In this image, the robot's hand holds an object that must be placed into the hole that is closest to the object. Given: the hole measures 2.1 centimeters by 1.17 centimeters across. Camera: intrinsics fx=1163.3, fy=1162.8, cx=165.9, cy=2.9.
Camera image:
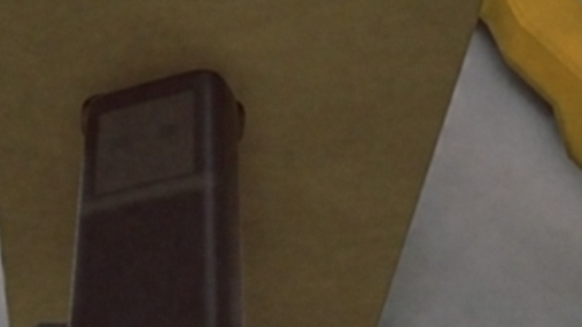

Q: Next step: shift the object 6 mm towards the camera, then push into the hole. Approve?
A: No. That move goes the wrong way. Turn the object 24 degrees clockwise, as seen from its back end. Move the object 6 mm away from the camera. Then guide it straight in.
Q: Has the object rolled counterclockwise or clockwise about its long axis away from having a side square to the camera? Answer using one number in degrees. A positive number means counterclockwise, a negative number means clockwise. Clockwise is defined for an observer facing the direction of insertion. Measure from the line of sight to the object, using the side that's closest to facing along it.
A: 23
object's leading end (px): (161, 98)
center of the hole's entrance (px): (162, 122)
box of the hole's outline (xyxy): [80, 92, 245, 151]
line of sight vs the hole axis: 51 degrees
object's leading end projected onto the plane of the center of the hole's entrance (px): (161, 90)
